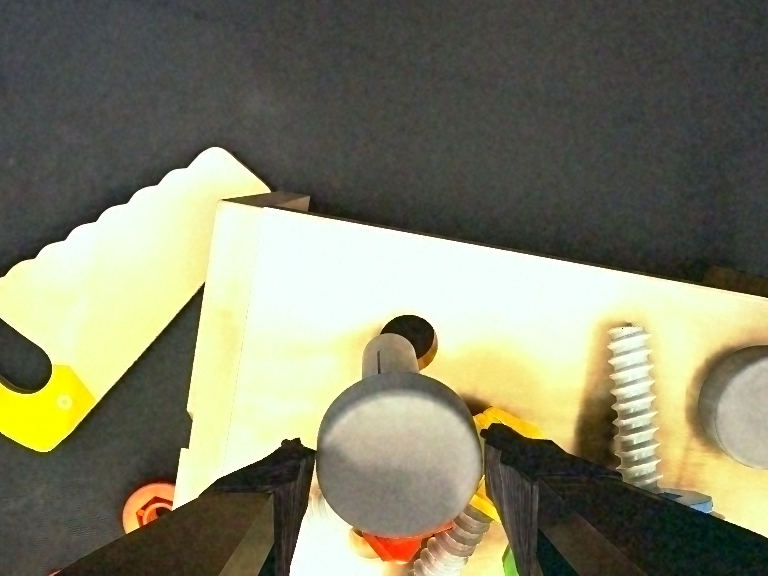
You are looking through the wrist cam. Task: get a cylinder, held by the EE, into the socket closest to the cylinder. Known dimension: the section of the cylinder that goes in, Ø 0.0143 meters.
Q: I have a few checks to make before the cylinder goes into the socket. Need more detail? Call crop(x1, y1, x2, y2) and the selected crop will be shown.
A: crop(270, 290, 450, 470)
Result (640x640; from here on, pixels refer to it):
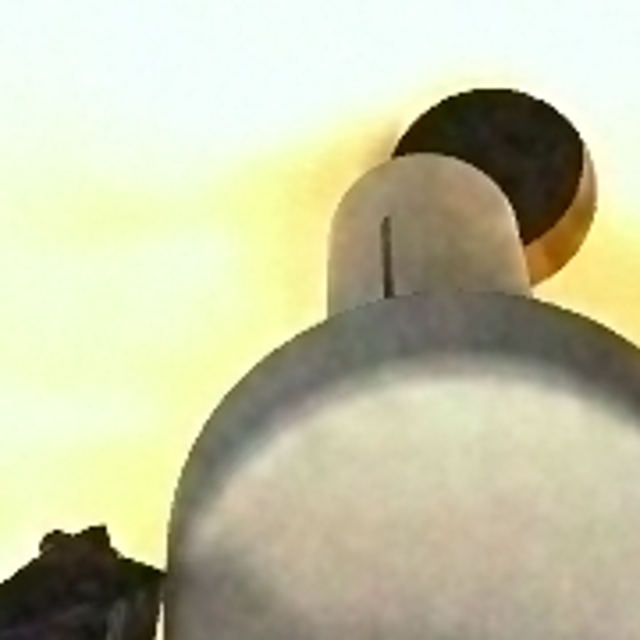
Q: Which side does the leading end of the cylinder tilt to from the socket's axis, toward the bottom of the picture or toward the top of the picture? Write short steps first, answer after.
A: Leading end at [423, 240]
50 mm back along its center line: [457, 593]
If it were straight, that would be at [450, 472]
The difference has a component of 124.8 px toward the bottom of the picture
At about 17.24 px/mm, that's 124.8 / 17.24 = 7.2 mm
Its rear end leans asin(7.2 / 50) = 8° that way, so its leading end points toward the top of the picture
Answer: Up
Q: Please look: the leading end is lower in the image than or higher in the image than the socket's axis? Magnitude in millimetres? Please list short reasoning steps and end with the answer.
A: Leading end at [423, 240], socket at [491, 192]
Gap along the axis ≈ 6.1 mm
Pushed straight in, it lands at [420, 220]
Its miss has a component of 27.8 px toward the bottom of the picture
Scale that way ≈ 12.81 px/mm
Offset = 27.8 / 12.81 = 2.2 mm
Answer: 2.2 mm lower
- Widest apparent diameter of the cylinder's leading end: 190 px
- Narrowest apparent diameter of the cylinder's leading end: 175 px
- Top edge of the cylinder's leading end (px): [423, 151]
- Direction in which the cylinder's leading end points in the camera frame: [-0.03, -0.30, 0.95]
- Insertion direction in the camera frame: [-0.02, -0.16, 0.99]
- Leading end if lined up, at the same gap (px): [496, 211]
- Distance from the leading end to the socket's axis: 5.8 mm
